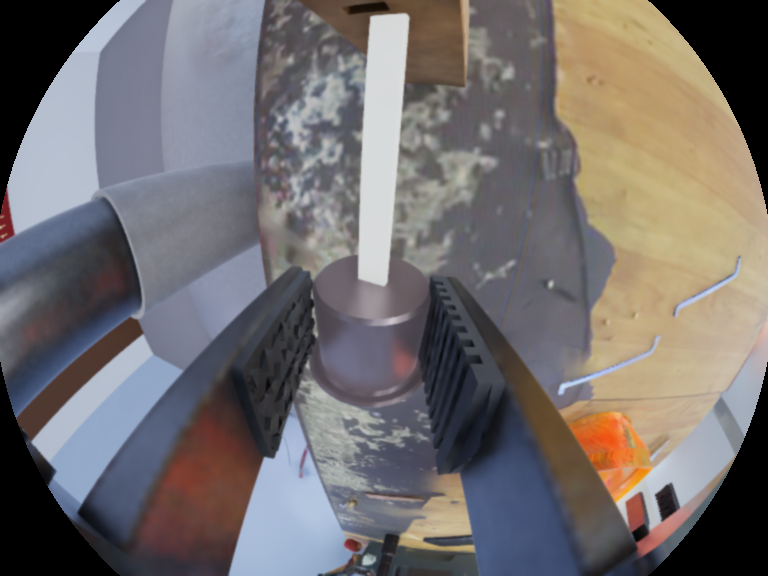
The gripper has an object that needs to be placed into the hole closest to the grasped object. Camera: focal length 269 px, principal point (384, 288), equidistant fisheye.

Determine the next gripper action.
Tilt the object's tail end 7° toward the viewer, pivoting on its leading end. Turn it 6° clockwise, as seen from its tail end. Move the object 4.7 mm to the left and 2.6 mm away from the viewer. Then push it straight in.

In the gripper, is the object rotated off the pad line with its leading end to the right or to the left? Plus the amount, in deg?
1° left

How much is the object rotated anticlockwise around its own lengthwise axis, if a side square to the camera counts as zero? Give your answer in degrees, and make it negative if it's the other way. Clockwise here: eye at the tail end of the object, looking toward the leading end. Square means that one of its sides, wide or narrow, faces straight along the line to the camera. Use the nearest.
23

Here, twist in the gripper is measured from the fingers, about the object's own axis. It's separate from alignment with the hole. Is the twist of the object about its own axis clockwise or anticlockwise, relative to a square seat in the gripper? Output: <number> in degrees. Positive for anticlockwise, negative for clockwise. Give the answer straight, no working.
22
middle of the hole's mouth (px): (365, 8)
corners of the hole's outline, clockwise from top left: (340, 7), (385, 1), (390, 10), (348, 14)
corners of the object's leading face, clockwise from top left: (369, 15), (406, 12), (409, 16), (374, 18)
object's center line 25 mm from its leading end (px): (381, 132)
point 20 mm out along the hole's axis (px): (357, 92)
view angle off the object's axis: 68°
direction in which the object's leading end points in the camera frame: [0.06, -0.81, -0.58]
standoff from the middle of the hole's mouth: 3.1 mm
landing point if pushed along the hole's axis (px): (390, 4)
